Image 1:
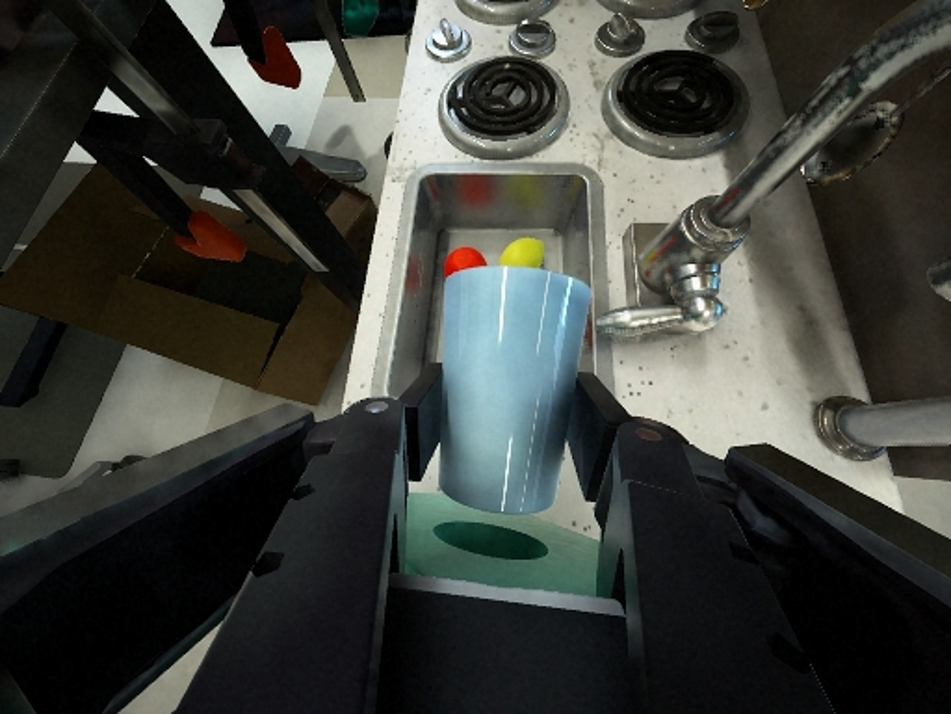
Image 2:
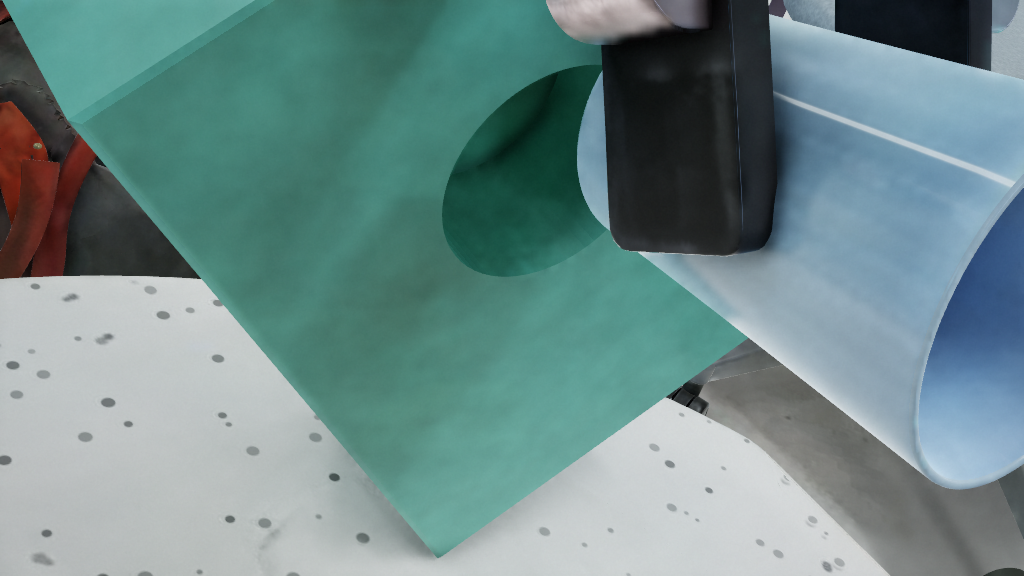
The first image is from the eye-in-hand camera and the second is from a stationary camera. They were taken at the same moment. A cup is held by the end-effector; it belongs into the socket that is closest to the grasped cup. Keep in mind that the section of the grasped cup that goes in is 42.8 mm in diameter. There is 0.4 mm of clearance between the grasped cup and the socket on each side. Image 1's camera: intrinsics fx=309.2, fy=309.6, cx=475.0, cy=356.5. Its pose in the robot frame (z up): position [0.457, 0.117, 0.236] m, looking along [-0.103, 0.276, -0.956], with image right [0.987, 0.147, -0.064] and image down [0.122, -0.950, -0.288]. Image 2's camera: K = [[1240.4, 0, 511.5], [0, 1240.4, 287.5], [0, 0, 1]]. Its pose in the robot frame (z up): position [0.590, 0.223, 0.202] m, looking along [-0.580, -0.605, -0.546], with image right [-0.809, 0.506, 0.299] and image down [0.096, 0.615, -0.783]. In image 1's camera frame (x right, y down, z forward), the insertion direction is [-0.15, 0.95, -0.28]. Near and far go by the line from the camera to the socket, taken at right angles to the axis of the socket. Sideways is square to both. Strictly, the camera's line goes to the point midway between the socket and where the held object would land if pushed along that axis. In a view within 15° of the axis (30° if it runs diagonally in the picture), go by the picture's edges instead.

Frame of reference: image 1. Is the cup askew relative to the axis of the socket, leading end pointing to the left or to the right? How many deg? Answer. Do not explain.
1.1° right
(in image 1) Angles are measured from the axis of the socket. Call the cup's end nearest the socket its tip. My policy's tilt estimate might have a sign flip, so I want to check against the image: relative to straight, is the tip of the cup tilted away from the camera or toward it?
The tip is tilted away from the camera.
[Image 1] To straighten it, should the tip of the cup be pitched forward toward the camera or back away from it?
The tip should be pitched forward toward the camera.
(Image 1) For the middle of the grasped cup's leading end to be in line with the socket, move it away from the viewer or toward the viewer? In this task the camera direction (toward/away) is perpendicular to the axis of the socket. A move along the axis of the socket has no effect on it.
away
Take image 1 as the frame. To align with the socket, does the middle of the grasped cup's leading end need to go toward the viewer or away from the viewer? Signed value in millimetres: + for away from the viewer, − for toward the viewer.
23.4
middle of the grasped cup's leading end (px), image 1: [496, 489]
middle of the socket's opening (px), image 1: [489, 537]
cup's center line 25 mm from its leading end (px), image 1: [503, 412]
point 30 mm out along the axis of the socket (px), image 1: [499, 455]
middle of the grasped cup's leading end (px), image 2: [672, 121]
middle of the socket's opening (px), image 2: [554, 176]
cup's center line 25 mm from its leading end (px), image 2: [792, 181]
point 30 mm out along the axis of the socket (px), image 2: [654, 282]
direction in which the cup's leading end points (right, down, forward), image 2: [-0.58, -0.42, 0.70]
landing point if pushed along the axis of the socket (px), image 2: [600, 56]
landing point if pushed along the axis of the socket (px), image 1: [487, 557]
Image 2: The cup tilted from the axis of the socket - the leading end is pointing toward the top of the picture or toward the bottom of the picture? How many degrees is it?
11.4° down
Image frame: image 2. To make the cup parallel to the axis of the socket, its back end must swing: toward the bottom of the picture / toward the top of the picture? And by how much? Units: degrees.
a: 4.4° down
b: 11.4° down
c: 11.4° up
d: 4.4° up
b
